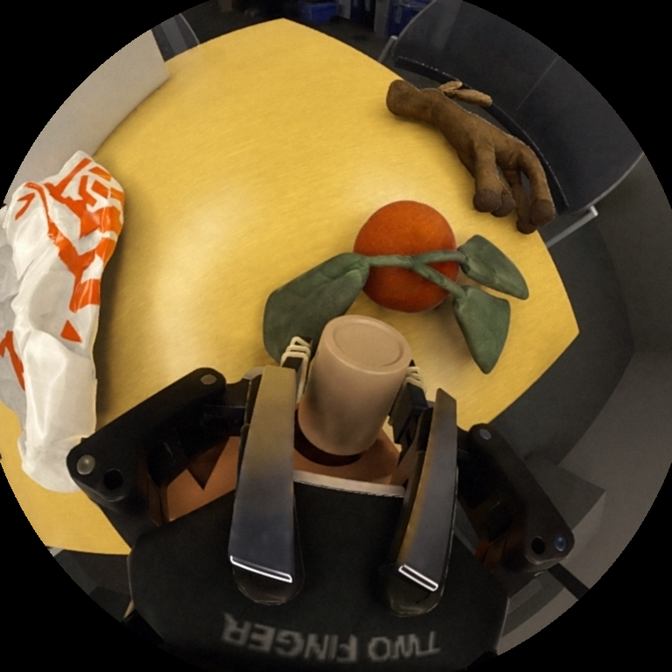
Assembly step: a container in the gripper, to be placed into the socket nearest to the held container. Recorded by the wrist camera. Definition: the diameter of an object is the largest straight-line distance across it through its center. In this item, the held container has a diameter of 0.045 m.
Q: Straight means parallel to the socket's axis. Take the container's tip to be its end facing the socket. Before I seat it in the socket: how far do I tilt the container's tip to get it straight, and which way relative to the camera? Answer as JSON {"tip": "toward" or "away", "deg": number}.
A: {"tip": "toward", "deg": 9}
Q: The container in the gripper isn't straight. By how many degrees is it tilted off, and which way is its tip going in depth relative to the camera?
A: 9°, tip away from the camera
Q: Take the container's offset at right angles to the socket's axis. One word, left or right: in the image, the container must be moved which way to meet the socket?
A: left
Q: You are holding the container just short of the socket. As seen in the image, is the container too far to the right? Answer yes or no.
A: Yes
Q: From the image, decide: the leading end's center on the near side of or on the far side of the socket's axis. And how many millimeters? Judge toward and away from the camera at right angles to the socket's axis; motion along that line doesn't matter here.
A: Far side, 5.0 mm
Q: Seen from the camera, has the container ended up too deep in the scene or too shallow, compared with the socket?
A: Too deep
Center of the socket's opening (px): [329, 431]
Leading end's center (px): [340, 417]
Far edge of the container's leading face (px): [349, 389]
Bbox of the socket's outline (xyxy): [286, 402, 369, 466]
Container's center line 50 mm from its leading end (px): [366, 347]
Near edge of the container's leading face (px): [328, 452]
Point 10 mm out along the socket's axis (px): [333, 419]
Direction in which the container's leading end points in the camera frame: [-0.20, 0.79, 0.59]
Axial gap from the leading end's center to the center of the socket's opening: 7.5 mm
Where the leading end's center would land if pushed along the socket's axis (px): [337, 426]
